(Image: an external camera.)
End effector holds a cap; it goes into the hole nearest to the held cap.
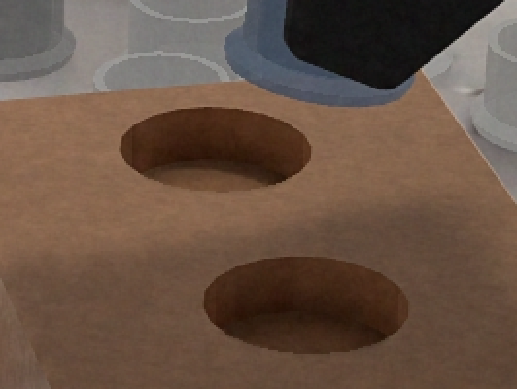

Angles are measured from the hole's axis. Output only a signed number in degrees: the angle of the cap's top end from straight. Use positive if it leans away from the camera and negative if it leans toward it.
3.8

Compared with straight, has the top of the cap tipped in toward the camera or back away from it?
It has tipped 3.8 degrees back away from the camera.

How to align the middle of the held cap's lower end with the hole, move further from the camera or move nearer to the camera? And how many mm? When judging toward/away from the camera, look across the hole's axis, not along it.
nearer, 1.7 mm

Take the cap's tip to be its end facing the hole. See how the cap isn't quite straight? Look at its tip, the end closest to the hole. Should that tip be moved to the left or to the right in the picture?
Right

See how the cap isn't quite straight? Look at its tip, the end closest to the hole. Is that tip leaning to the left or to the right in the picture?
Left
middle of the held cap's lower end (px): (318, 70)
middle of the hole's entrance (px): (306, 304)
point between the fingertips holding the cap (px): (309, 33)
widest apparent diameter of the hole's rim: 205 px
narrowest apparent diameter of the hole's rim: 97 px
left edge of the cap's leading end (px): (221, 54)
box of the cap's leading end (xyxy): [222, 32, 412, 108]
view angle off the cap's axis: 69.2°
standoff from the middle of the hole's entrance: 30.3 mm
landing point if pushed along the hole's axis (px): (308, 297)
